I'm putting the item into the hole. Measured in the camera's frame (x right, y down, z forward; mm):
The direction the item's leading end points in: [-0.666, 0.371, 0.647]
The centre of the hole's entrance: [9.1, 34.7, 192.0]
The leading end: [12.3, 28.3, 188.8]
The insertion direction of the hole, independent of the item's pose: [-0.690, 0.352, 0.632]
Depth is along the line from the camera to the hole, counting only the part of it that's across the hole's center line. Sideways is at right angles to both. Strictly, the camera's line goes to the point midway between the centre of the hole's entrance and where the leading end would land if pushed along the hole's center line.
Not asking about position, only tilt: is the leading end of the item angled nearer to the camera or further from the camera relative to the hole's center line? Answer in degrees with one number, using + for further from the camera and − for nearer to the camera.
+1
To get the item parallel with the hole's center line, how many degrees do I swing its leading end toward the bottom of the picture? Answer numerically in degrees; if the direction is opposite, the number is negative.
-1
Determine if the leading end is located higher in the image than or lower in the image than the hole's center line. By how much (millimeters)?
4.3 mm higher
